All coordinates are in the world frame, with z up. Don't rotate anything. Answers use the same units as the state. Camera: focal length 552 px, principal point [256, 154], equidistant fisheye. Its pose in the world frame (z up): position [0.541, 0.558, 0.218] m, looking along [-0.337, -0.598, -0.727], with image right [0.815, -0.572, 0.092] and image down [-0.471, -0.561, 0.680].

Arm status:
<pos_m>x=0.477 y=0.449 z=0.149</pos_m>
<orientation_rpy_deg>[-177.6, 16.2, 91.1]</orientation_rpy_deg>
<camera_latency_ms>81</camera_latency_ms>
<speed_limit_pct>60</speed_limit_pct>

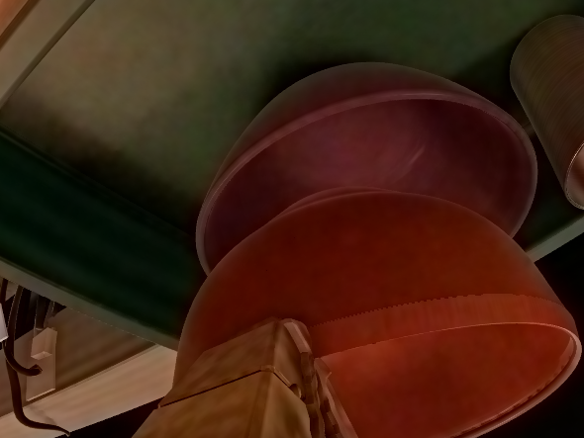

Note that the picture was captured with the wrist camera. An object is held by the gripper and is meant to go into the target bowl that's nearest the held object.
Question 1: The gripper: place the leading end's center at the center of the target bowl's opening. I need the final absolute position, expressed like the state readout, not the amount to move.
x=0.486 y=0.430 z=0.142

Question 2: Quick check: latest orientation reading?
[-177.6, 16.2, 91.1]
